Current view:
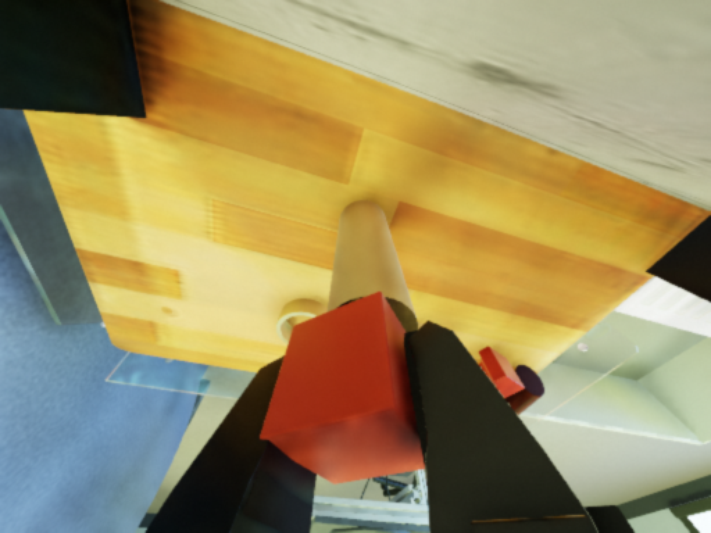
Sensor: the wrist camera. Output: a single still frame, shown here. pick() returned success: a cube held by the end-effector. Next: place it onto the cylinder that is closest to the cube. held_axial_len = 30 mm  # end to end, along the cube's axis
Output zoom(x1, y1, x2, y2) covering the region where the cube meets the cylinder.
zoom(200, 210, 490, 500)
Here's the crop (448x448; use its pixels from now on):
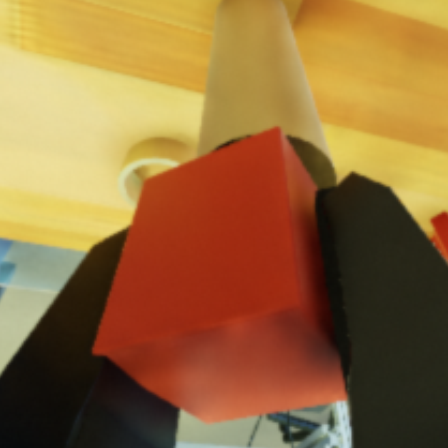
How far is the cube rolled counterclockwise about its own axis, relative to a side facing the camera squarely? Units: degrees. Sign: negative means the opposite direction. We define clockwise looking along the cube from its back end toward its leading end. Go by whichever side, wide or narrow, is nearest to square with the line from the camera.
28
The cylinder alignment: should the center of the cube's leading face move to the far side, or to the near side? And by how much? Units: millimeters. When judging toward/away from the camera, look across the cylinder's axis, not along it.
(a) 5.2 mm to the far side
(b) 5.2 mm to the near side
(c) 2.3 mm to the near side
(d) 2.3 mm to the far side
c
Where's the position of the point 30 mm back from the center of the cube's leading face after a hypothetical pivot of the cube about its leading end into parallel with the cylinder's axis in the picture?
x=248, y=374
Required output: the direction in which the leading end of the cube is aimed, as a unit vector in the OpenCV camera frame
[0.01, -0.55, 0.84]
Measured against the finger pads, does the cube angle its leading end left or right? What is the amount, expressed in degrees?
0°
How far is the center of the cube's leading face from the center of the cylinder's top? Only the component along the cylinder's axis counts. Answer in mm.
0.5 mm
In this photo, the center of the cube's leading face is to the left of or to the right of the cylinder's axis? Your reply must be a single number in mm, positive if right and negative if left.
-4.2
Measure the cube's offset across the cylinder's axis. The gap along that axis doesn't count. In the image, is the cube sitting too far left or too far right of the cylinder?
Left
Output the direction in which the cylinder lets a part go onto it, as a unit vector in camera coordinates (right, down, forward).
[-0.01, -0.54, 0.84]
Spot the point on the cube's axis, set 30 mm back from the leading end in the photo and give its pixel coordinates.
x=244, y=375
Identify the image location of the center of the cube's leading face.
x=244, y=199
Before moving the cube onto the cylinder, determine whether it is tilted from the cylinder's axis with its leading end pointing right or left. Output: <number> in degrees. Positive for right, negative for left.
1
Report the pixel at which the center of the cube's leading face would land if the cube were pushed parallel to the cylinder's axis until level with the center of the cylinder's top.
x=244, y=197
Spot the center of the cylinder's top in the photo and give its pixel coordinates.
x=264, y=188
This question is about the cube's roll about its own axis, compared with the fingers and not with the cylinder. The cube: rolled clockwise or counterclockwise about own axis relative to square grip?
counterclockwise
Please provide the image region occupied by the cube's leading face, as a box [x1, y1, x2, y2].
[143, 123, 337, 255]
